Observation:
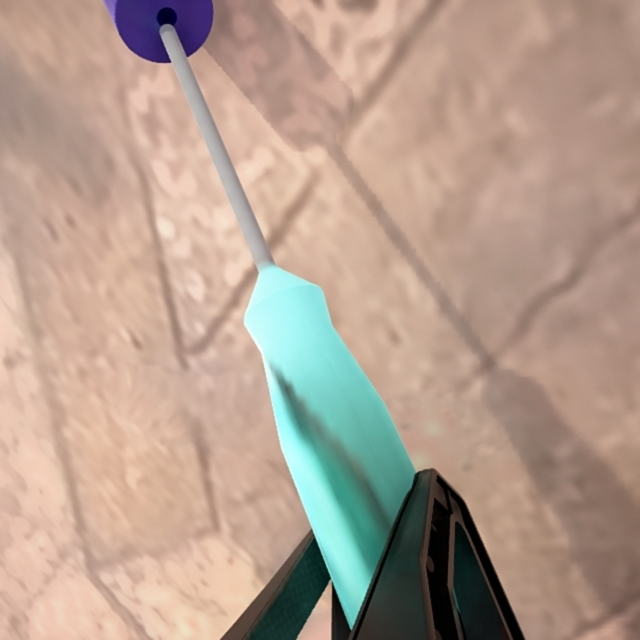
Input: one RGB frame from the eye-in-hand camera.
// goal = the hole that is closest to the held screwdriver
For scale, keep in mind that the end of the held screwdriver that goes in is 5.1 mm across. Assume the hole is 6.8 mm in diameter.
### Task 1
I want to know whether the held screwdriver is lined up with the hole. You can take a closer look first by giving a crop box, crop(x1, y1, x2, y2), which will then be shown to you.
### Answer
crop(90, 0, 210, 120)
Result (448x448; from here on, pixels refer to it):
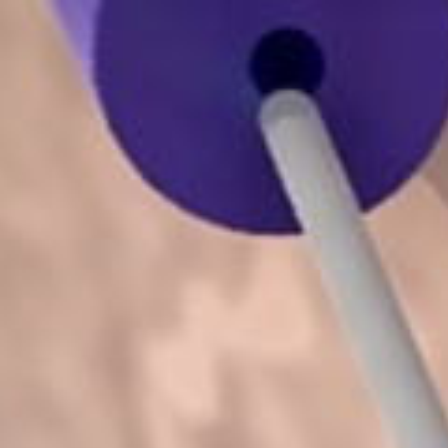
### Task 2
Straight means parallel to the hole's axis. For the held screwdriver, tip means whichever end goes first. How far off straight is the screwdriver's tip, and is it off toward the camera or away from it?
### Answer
4°, toward the camera
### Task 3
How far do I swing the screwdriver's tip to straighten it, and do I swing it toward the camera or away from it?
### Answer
4°, away from the camera
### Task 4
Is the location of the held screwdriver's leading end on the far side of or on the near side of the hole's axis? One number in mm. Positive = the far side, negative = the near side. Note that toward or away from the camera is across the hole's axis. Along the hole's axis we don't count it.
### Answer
+1.8
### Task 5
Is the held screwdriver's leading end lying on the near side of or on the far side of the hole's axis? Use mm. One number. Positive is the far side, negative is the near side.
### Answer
+1.8
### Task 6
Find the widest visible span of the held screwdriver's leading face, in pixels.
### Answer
58 px
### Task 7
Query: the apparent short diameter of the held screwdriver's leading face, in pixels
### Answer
52 px
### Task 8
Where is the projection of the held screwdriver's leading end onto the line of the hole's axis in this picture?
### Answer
(299,88)
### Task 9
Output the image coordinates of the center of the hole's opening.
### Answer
(287,66)
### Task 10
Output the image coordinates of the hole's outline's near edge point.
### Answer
(268,32)
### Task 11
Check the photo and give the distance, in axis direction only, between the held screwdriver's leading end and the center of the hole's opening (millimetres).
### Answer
3.2 mm
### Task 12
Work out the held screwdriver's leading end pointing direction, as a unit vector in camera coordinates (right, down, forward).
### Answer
[-0.39, -0.87, 0.30]
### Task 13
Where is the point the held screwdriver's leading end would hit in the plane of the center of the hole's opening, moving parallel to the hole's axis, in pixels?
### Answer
(276,95)
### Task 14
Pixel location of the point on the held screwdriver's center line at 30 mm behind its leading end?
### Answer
(392,362)
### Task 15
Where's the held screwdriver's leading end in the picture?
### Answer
(288,116)
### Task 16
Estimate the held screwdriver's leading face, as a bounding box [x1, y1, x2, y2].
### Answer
[259, 89, 317, 143]
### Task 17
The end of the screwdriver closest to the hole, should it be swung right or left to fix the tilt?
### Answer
It should be swung left.
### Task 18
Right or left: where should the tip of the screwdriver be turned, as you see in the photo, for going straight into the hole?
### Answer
left
